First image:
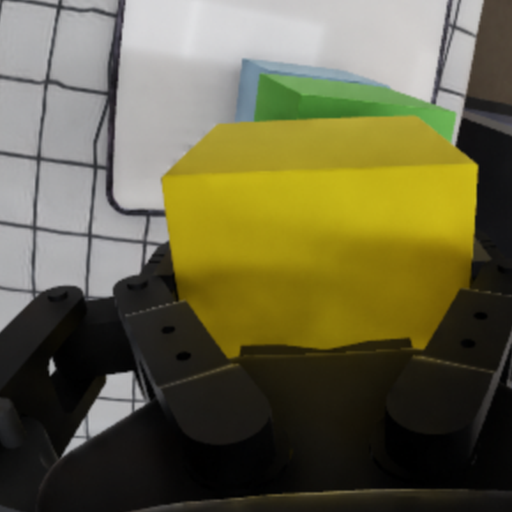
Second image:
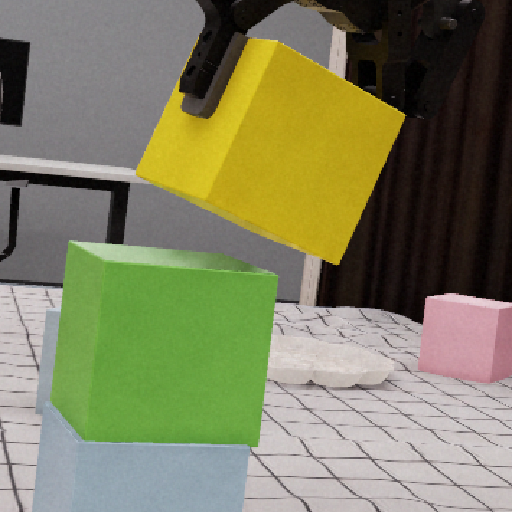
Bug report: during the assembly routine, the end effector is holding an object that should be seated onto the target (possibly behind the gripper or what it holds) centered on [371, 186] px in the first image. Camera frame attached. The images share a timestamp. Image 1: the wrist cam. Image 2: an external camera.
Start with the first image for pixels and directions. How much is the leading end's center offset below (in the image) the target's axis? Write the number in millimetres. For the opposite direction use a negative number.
1.0
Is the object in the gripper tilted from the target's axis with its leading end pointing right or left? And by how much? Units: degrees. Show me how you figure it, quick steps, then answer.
Leading end at (320, 214)
50 mm back along its center line: (324, 275)
If it were straight, that would be at (380, 278)
The difference has a component of 54.0 px left
At about 3.39 px/mm, that's 54.0 / 3.39 = 15.9 mm
Its rear end leans asin(15.9 / 50) = 19° that way, so its leading end points right
Answer: 19° right
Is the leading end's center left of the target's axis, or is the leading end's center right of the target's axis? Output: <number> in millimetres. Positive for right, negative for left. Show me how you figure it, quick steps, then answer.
Leading end at (320, 214), target at (371, 186)
Gap along the axis ≈ 17.3 mm
Pushed straight on, it lands at (306, 198)
Its miss has a component of 66.3 px left
Scale that way ≈ 2.33 px/mm
Offset = 66.3 / 2.33 = 28.5 mm
Answer: -28.5
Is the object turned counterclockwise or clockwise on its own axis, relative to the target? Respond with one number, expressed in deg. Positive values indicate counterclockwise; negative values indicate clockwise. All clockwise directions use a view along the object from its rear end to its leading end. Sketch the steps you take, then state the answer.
Across its leading end, its midline runs from (225, 217) to (416, 209)
Matched to the target, that would run from (224, 201) to (414, 225)
So it's rolled about 10° counterclockwise
Answer: 10
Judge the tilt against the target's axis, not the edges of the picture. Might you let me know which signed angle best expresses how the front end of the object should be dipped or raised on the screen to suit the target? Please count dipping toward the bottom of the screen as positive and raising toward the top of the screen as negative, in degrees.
-3°
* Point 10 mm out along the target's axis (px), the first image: (382, 194)
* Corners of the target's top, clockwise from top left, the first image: (300, 93), (458, 111), (427, 260), (278, 266)
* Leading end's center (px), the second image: (233, 219)
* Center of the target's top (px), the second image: (169, 256)
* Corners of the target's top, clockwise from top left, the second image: (67, 239), (224, 252), (280, 274), (104, 260)
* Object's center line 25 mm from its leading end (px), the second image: (257, 166)
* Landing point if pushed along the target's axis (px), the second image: (228, 259)
